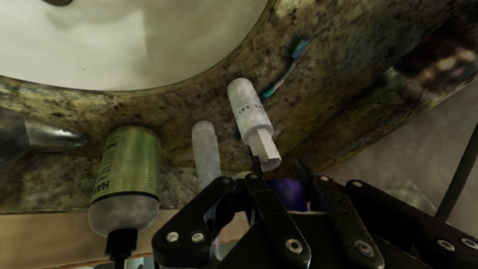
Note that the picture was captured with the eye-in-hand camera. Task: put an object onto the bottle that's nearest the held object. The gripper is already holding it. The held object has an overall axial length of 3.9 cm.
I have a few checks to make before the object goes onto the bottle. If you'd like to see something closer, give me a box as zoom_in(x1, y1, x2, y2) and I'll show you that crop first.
zoom_in(230, 140, 330, 240)
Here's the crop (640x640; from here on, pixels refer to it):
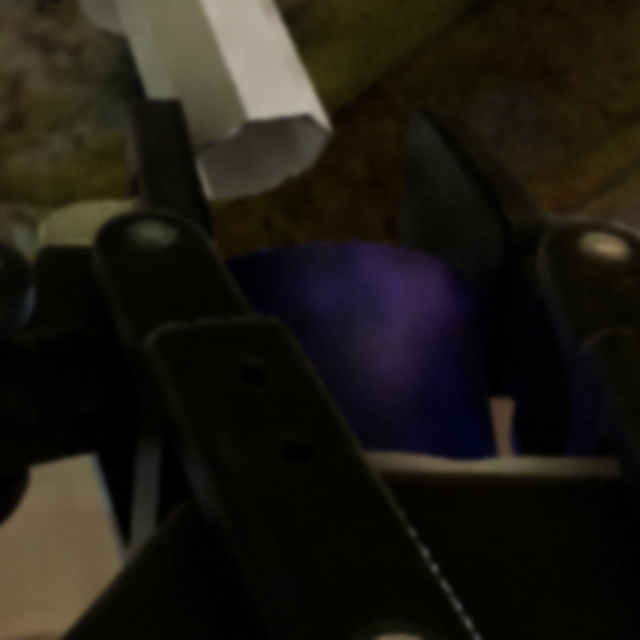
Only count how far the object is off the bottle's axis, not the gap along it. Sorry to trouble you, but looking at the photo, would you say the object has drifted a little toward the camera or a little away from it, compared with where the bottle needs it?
toward
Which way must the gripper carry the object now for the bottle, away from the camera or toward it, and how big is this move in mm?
Away from the camera, 12.4 mm.
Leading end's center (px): [322, 297]
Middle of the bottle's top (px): [256, 158]
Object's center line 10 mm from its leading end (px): [331, 378]
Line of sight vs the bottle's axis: 64 degrees
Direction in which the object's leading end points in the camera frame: [0.03, -0.80, 0.60]
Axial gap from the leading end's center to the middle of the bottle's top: 26.7 mm
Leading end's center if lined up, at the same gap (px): [325, 330]
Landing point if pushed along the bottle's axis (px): [249, 118]
